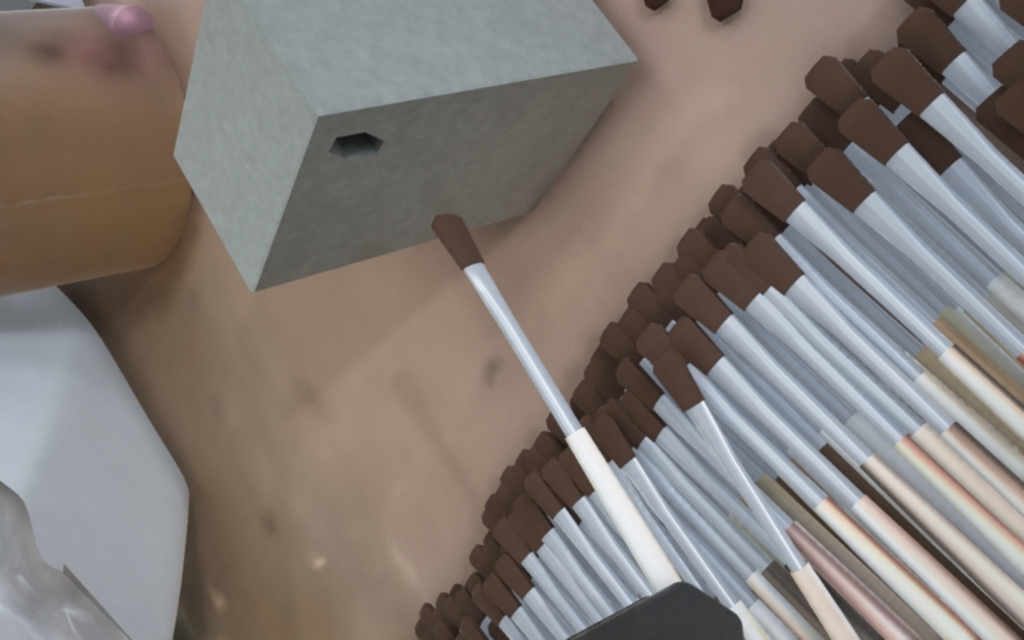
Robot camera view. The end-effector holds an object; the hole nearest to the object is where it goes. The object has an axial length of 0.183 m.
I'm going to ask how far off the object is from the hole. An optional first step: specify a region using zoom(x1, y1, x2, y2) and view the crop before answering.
zoom(270, 70, 550, 350)
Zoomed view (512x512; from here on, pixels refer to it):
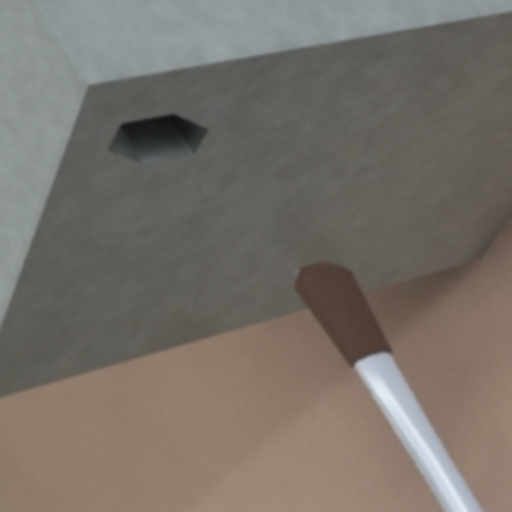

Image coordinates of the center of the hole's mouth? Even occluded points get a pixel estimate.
(159, 139)

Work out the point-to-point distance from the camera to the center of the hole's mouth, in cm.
15.5 cm

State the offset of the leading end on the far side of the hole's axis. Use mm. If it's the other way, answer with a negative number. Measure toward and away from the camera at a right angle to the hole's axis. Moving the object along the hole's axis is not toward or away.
6.7

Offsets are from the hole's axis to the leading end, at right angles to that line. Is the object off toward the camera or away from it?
away

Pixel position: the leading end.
(315, 266)

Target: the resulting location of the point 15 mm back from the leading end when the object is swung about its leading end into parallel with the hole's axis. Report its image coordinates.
(403, 400)

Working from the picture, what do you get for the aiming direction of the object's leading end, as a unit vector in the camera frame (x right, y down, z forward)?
[-0.51, -0.84, 0.20]

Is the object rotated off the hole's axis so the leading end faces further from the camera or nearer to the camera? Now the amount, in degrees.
5° nearer

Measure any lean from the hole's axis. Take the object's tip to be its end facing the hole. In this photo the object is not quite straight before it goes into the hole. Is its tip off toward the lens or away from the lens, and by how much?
Toward the lens, 5°

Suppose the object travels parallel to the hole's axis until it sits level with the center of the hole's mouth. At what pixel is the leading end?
(230, 138)

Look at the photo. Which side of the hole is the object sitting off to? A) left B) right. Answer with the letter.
B

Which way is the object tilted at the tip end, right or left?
Right

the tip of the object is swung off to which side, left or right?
right

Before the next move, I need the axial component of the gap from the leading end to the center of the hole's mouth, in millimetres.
15.2

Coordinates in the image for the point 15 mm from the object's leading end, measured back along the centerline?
(400, 406)

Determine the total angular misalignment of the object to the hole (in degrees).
5
